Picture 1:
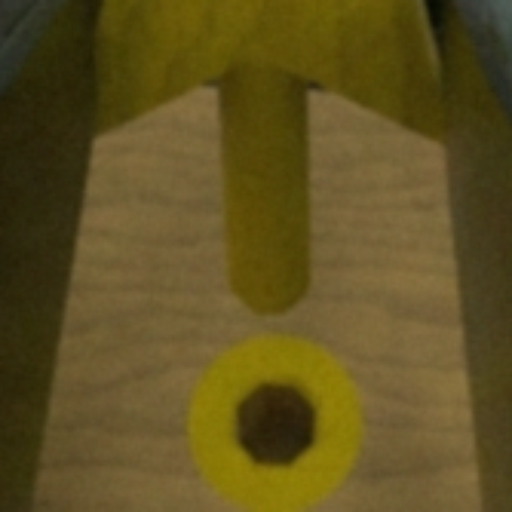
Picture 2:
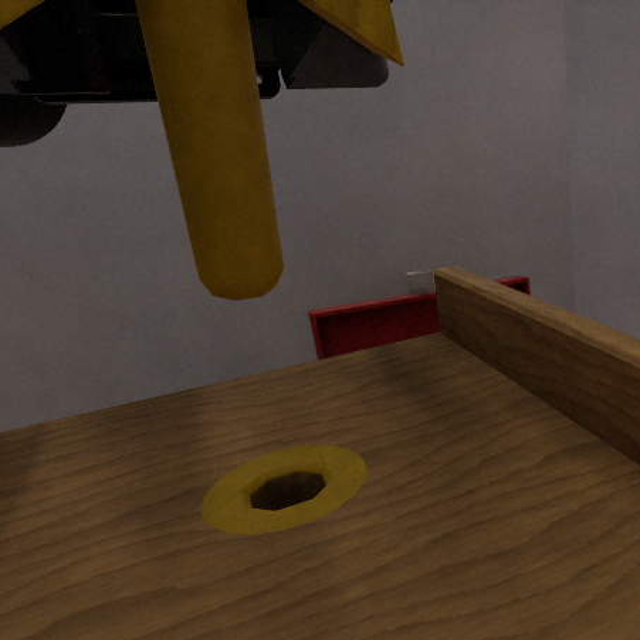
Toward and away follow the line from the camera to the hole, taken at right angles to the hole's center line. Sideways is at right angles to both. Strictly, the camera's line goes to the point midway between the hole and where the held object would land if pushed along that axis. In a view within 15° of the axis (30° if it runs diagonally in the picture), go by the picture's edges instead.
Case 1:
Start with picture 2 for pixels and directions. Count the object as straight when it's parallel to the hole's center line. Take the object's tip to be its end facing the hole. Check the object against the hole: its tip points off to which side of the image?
Left
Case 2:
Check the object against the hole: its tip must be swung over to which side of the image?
Right
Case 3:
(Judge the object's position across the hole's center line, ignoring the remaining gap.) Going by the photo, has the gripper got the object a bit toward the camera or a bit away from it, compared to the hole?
A bit toward the camera, 2.7 mm.
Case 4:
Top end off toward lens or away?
toward
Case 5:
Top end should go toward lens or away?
away
